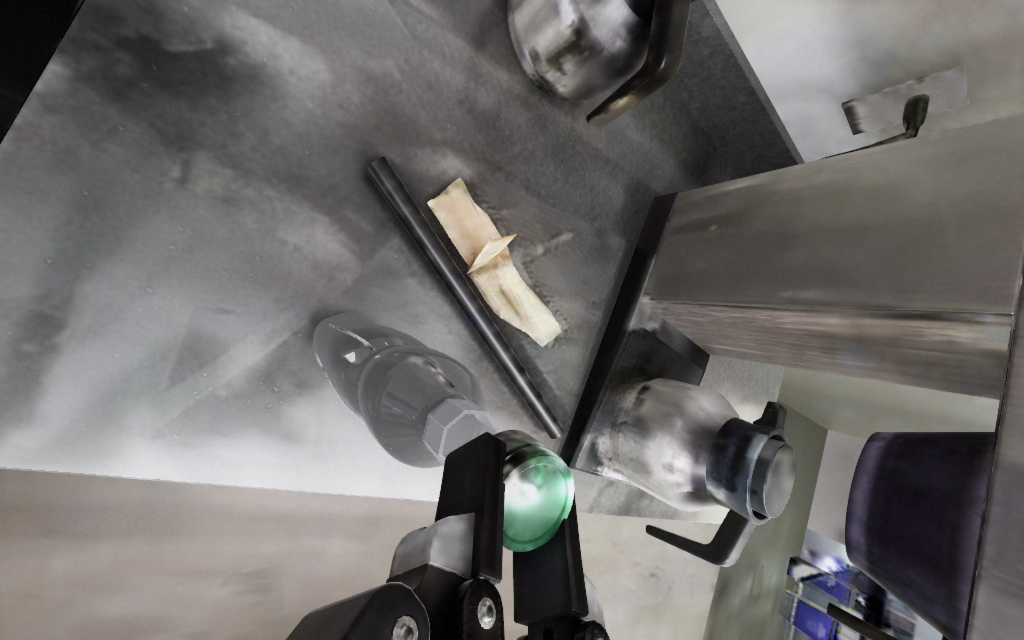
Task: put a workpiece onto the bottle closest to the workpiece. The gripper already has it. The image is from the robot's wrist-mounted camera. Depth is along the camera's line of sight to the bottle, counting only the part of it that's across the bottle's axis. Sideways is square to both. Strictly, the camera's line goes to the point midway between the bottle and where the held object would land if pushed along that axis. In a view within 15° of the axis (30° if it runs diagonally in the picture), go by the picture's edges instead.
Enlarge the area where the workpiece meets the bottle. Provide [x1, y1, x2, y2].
[400, 380, 570, 550]
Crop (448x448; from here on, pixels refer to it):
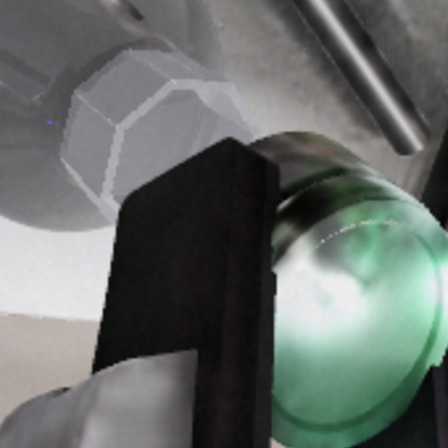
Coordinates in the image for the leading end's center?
(276, 244)
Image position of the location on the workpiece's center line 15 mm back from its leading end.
(334, 303)
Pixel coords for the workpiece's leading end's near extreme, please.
(199, 182)
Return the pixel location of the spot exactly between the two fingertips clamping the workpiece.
(294, 235)
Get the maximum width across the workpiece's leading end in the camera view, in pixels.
245 px
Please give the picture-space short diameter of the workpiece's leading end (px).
185 px
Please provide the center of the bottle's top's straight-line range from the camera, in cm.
14.0 cm
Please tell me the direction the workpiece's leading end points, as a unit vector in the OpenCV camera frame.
[-0.47, -0.09, 0.88]
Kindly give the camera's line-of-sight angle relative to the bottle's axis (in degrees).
35 degrees
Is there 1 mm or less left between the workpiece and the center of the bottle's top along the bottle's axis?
no
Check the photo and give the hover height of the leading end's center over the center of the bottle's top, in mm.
14.2 mm
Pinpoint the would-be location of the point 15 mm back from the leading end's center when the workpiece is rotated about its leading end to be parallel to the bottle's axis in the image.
(343, 299)
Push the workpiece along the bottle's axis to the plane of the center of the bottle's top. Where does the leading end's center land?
(223, 201)
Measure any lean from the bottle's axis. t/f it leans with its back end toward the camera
true
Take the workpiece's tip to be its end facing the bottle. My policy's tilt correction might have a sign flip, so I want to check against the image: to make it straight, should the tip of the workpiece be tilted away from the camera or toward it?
The tip should be tilted toward the camera.
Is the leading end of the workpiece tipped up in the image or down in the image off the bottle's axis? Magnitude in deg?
up, 4 degrees
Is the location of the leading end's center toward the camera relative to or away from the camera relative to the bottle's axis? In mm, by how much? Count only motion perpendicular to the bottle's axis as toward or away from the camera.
away, 9.4 mm
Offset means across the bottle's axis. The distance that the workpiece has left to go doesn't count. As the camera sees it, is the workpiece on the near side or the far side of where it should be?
the far side
